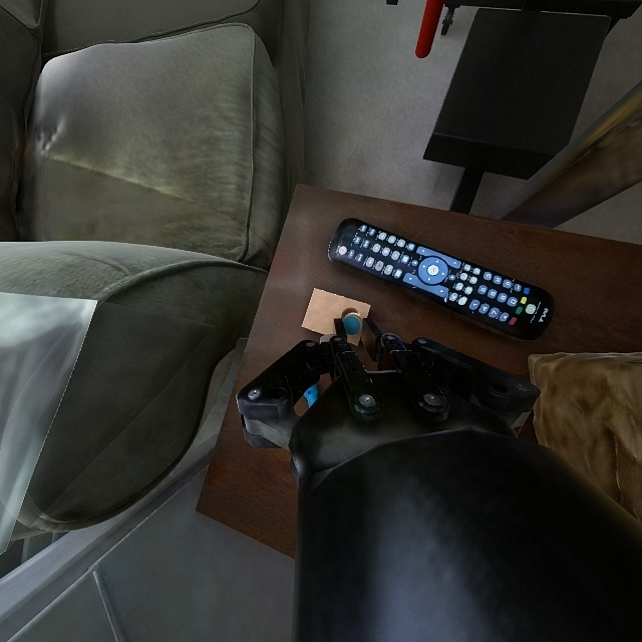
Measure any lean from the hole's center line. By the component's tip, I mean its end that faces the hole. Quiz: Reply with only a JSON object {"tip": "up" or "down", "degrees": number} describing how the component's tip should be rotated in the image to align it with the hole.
{"tip": "down", "degrees": 12}
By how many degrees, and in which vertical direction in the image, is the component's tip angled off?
12° up
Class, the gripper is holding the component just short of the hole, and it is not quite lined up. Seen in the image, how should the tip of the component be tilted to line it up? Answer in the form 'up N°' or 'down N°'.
down 12°
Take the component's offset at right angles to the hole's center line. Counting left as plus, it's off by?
-2.1 mm
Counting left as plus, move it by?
2.1 mm
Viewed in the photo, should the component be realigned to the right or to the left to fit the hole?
Left
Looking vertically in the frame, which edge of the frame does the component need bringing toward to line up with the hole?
The top edge
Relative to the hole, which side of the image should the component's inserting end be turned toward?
Left
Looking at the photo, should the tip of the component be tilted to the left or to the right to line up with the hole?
To the left.
